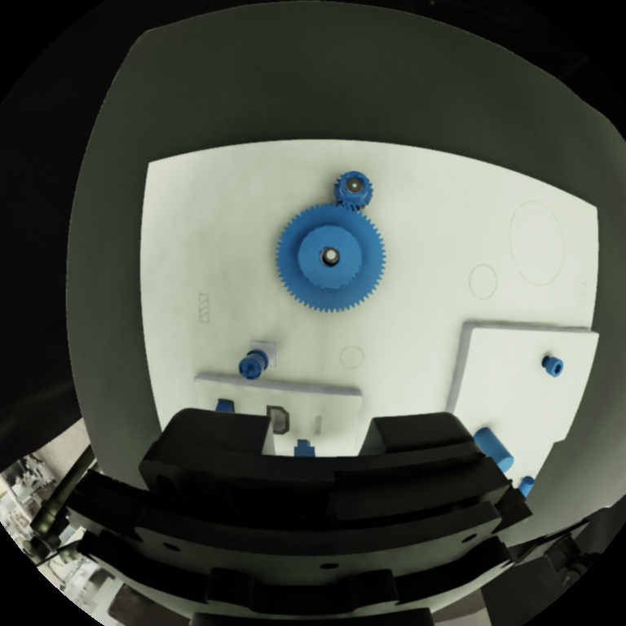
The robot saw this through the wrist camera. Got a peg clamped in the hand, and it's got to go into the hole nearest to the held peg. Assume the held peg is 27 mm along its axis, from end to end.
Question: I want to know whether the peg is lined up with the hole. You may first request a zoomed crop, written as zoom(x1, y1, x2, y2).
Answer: zoom(240, 390, 350, 500)
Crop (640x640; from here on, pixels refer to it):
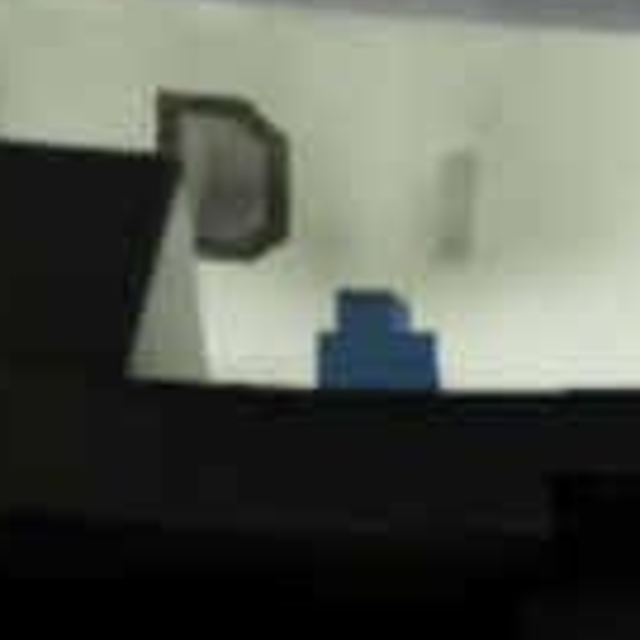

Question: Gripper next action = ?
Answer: Tilt the peg's tail end 7 deg left and 3 deg to the far side, pivoting on its leading end. Move the peg 21.5 mm left and 7.3 mm to the near side. Then push it straight in.
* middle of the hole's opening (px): (223, 183)
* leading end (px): (372, 347)
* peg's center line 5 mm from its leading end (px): (372, 374)
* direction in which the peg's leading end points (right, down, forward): [-0.04, -0.15, 0.99]
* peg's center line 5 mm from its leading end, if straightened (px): (366, 375)
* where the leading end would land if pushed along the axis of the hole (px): (386, 279)
